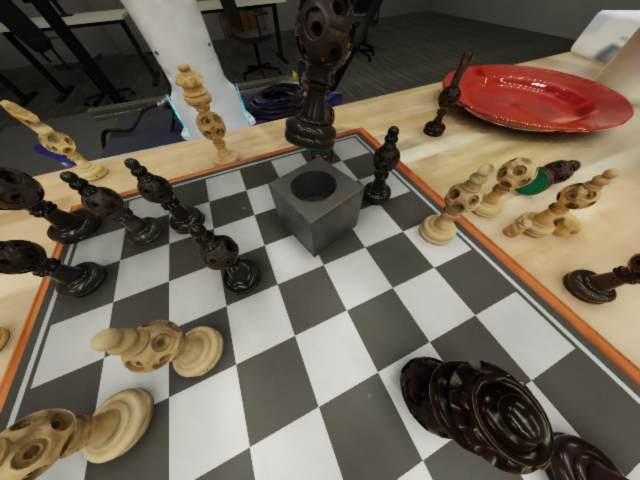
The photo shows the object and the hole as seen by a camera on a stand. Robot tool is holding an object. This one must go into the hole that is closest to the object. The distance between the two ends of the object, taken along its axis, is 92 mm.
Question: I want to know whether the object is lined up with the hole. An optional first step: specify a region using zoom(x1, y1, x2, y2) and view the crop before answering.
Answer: zoom(190, 0, 460, 270)
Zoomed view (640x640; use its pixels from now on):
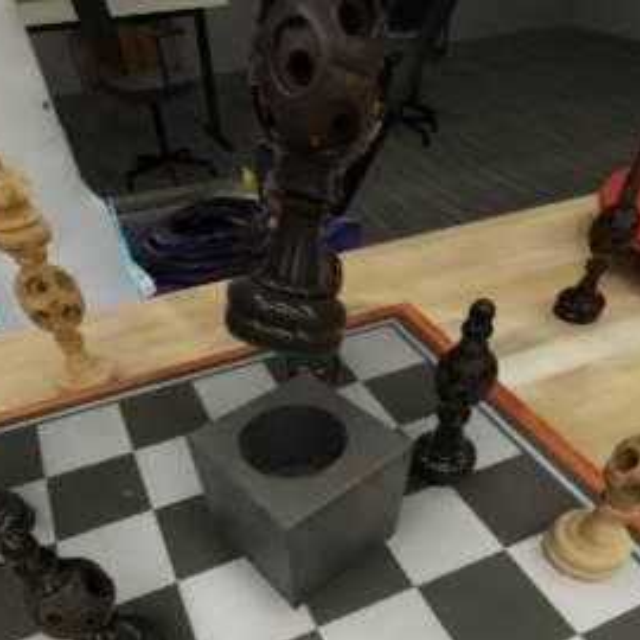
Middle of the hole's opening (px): [292, 438]
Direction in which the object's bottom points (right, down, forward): [-0.20, 0.75, 0.63]
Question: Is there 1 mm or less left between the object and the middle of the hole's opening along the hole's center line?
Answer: No
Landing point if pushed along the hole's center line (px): [290, 438]
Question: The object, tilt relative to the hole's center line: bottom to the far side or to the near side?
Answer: Near side
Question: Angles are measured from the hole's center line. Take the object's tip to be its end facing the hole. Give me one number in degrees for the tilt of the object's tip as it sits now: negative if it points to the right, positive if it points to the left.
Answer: +14.6°
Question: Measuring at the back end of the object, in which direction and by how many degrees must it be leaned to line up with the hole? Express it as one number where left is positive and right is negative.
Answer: +14.6°
